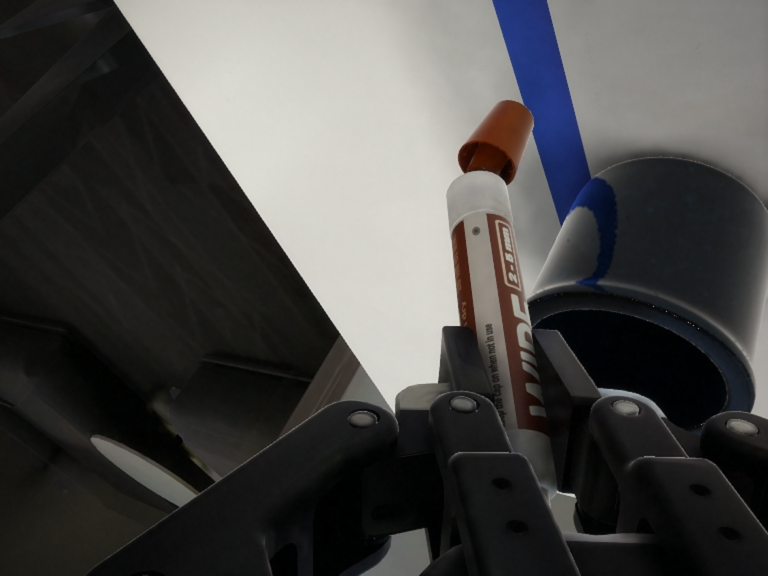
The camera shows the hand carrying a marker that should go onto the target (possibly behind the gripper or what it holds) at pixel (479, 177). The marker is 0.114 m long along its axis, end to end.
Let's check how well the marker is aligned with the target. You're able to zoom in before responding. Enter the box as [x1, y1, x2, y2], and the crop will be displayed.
[370, 110, 520, 260]
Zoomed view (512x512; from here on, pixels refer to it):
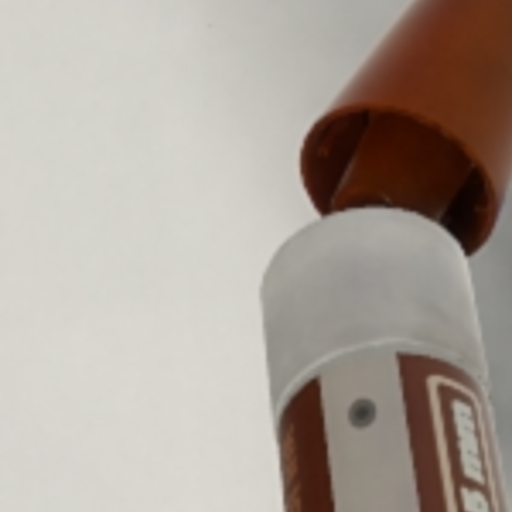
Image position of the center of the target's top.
(372, 229)
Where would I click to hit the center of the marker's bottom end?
(364, 284)
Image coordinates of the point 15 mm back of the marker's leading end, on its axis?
(381, 410)
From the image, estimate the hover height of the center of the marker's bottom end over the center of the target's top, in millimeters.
6.8
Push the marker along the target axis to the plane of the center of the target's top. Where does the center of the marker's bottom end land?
(393, 232)
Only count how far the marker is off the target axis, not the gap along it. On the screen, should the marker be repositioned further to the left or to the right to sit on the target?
It should be repositioned further to the left.
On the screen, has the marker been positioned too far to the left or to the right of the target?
It has been positioned too far to the right.
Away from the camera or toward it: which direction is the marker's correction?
Away from the camera.
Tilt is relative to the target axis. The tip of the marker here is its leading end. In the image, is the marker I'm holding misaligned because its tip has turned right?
No
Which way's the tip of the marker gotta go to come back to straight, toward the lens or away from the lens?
Toward
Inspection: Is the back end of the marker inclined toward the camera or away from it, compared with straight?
The back end is inclined 12° toward the camera.
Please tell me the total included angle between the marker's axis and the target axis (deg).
27
